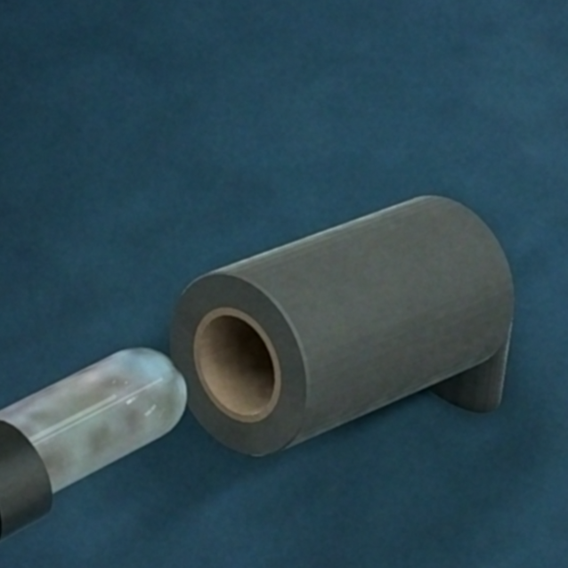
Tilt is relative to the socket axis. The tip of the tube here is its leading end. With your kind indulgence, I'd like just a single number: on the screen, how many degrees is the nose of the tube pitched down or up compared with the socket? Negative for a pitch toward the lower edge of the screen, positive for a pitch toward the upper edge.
+5°
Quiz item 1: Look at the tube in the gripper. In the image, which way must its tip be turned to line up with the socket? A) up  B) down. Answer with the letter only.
B
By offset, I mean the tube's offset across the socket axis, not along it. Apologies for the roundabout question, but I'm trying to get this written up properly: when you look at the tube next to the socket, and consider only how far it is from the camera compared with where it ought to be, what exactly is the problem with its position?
It's too far from the camera
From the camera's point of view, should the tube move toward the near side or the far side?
Toward the near side.
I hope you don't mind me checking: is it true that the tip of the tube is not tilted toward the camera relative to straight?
No
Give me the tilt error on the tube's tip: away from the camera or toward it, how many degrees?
Toward the camera, 7°
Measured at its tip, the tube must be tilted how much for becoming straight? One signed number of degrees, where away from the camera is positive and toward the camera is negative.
+7°
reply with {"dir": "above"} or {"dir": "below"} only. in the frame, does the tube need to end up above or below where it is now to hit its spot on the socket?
{"dir": "below"}
